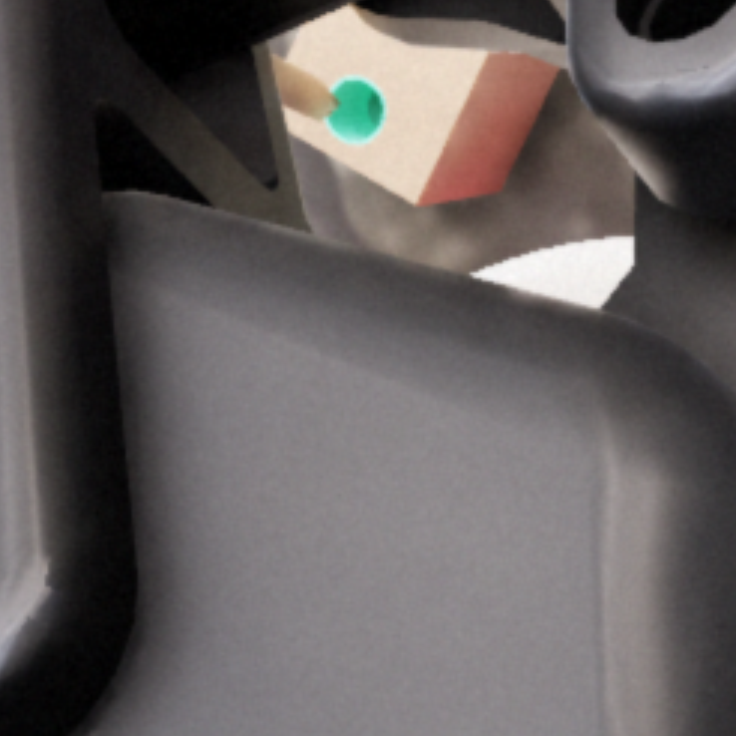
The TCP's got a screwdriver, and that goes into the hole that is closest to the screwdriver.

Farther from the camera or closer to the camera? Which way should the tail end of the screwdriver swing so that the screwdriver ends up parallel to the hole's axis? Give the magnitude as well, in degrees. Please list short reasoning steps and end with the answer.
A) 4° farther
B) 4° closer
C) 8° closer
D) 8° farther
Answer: Leading end at (332, 108)
20 mm back along its center line: (297, 90)
If it were straight, that would be at (279, 111)
The difference has a component of 17.4 px closer to the camera
At about 6.0 px/mm, that's 17.4 / 6.0 = 2.9 mm
Its tail end leans asin(2.9 / 20) = 8° that way, so its leading end points farther from the camera
Answer: D

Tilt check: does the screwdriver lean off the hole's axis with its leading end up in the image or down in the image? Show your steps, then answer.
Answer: Leading end at (332, 108)
20 mm back along its center line: (297, 90)
If it were straight, that would be at (279, 111)
The difference has a component of 20.3 px up in the image
At about 6.63 px/mm, that's 20.3 / 6.63 = 3.1 mm
Its tail end leans asin(3.1 / 20) = 9° that way, so its leading end points down in the image
Answer: down
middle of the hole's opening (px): (354, 110)
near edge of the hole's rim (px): (383, 108)
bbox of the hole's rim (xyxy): [327, 79, 383, 140]
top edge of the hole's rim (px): (352, 79)
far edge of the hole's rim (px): (326, 112)
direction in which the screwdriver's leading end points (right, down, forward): [0.32, 0.21, 0.92]
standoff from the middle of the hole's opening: 7.0 mm
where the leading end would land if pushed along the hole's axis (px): (349, 107)
